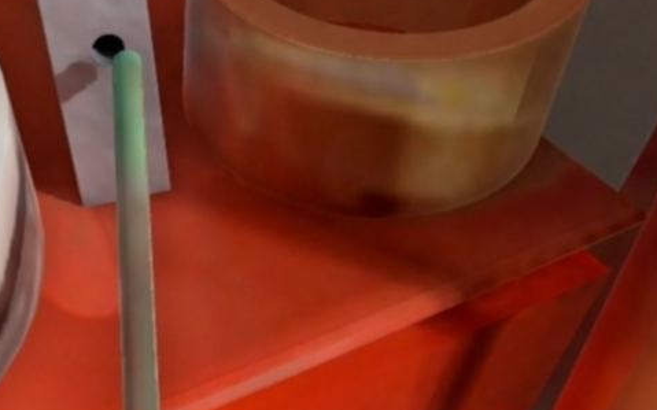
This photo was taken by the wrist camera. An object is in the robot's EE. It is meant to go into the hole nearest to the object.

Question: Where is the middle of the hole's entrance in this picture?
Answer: [108, 49]
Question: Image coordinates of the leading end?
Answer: [126, 61]
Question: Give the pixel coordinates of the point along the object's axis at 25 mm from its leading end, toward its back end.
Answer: [130, 153]
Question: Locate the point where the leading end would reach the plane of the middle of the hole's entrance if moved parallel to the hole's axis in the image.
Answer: [122, 44]
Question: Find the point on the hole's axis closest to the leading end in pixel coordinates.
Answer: [111, 67]
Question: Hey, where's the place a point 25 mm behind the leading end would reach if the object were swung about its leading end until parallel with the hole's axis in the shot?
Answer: [143, 133]
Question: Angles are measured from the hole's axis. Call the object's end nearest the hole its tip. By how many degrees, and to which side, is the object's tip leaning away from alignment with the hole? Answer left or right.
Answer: 8 degrees, right
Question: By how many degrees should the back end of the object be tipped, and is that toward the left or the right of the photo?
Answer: 8°, toward the right.
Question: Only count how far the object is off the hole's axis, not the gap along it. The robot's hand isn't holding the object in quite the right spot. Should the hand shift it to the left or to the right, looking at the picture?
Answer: It should shift it to the left.
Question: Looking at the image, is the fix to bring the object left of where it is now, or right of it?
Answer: The fix is to bring it left.
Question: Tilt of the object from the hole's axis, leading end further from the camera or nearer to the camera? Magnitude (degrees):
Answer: 11° nearer
